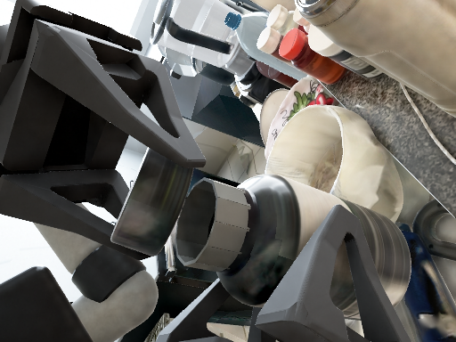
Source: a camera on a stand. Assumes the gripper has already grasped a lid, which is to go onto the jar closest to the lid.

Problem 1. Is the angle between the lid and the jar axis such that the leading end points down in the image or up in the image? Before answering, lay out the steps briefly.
Leading end at (174, 206)
20 mm back along its center line: (131, 190)
If it were straight, that would be at (130, 195)
The difference has a component of 5.1 px up in the image
At about 2.34 px/mm, that's 5.1 / 2.34 = 2.2 mm
Its tail end leans asin(2.2 / 20) = 6° that way, so its leading end points down in the image
So: down
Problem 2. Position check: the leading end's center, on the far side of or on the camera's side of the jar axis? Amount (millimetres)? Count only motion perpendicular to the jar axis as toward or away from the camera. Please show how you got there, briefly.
Leading end at (174, 206), jar at (194, 220)
Gap along the axis ≈ 10.6 mm
Pushed straight on, it lands at (194, 212)
Its miss has a component of 1.2 px away from the camera
Scale that way ≈ 0.86 px/mm
Offset = 1.2 / 0.86 = 1.4 mm
So: 1.4 mm to the far side
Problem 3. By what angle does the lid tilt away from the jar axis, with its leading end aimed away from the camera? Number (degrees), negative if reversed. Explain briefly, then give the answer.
Leading end at (174, 206)
20 mm back along its center line: (131, 190)
If it were straight, that would be at (130, 195)
The difference has a component of 2.1 px away from the camera
At about 0.54 px/mm, that's 2.1 / 0.54 = 3.9 mm
Its tail end leans asin(3.9 / 20) = 11° that way, so its leading end points towards the camera
So: -11
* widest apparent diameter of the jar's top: 90 px
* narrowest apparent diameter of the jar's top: 36 px
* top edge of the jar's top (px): (205, 177)
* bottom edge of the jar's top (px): (182, 265)
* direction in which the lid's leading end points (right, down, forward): [0.89, 0.38, 0.24]
